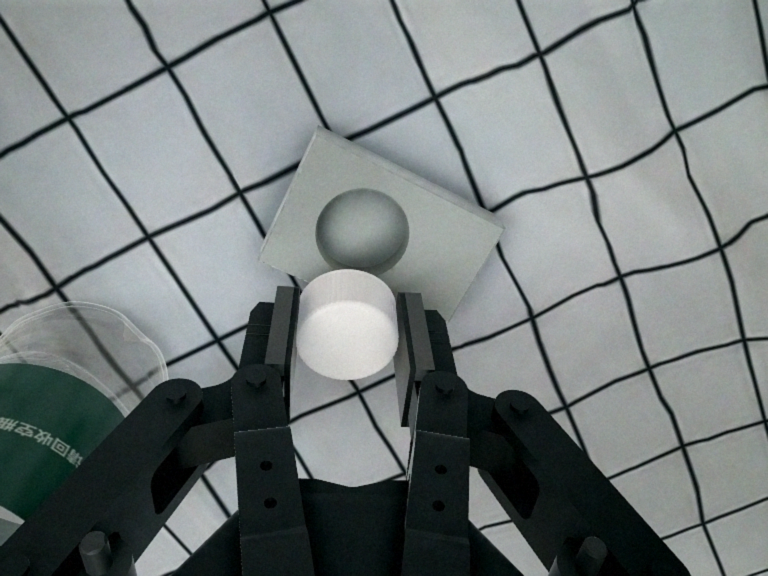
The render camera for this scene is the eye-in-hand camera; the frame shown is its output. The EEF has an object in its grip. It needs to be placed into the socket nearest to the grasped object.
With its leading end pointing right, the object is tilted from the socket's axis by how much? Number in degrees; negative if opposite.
2.0
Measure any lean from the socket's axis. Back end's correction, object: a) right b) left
a
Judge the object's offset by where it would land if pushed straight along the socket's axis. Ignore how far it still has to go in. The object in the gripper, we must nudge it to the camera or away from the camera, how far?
To the camera, 16.7 mm.
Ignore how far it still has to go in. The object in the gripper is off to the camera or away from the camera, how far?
Away from the camera, 16.7 mm.
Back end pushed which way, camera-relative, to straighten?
Toward the camera.
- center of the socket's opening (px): [362, 234]
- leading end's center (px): [347, 309]
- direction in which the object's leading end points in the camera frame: [-0.05, -0.58, 0.81]
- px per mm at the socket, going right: 2.9
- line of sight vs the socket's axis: 18.7 deg
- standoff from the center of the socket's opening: 23.6 mm
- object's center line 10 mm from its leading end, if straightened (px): [347, 323]
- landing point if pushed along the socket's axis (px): [345, 281]
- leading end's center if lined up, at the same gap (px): [365, 258]
